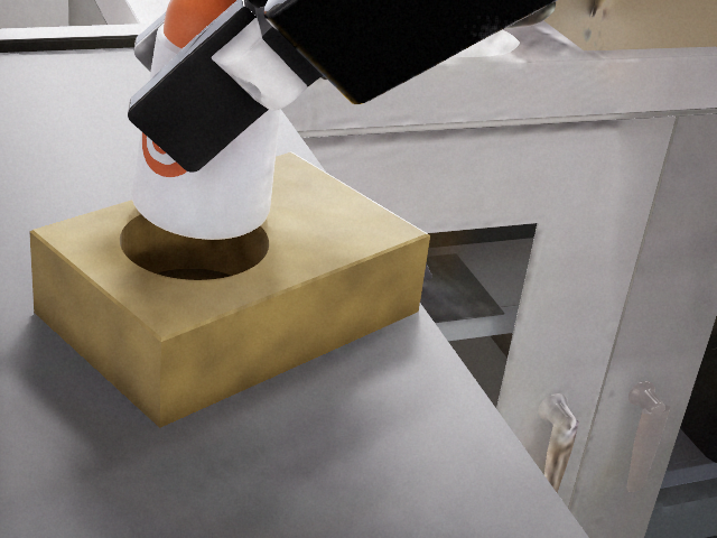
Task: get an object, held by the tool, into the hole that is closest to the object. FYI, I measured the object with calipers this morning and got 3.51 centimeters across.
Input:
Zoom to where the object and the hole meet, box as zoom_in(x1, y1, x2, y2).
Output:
zoom_in(70, 80, 340, 350)
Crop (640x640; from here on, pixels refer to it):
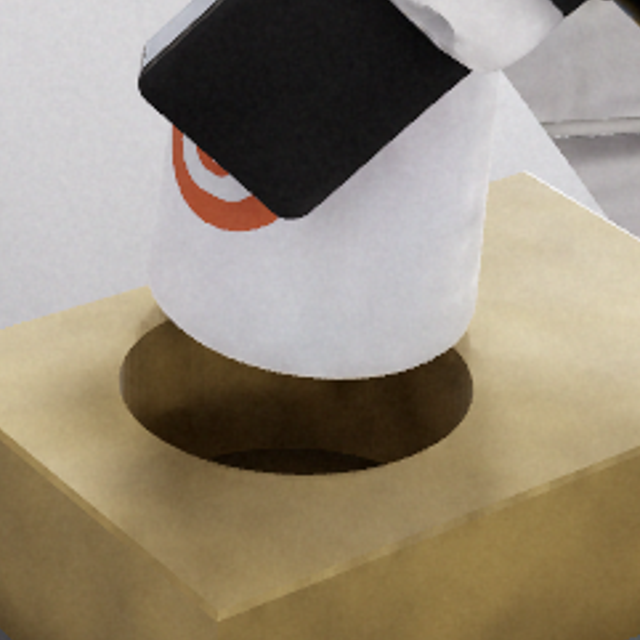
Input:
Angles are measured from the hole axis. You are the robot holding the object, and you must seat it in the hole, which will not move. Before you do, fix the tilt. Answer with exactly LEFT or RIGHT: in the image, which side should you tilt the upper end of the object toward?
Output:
LEFT
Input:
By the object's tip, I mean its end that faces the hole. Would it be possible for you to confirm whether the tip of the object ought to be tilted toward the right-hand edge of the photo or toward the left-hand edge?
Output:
It ought to be tilted toward the right-hand edge.
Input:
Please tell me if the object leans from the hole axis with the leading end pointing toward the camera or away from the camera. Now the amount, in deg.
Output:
away, 1°
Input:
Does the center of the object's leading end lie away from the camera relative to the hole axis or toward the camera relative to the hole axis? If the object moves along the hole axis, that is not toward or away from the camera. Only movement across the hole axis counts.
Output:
away
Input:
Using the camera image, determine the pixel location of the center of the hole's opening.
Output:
(297, 380)
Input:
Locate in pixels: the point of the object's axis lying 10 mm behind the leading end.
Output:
(321, 220)
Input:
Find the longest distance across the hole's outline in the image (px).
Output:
354 px
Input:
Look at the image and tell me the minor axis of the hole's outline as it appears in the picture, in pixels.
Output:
179 px
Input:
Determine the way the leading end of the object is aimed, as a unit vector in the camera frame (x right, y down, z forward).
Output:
[-0.19, 0.83, 0.52]
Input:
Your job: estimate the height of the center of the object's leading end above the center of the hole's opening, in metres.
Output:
0.0024 m
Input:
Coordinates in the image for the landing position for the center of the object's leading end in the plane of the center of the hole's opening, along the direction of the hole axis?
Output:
(309, 321)
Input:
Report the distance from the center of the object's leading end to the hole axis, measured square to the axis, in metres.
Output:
0.0125 m
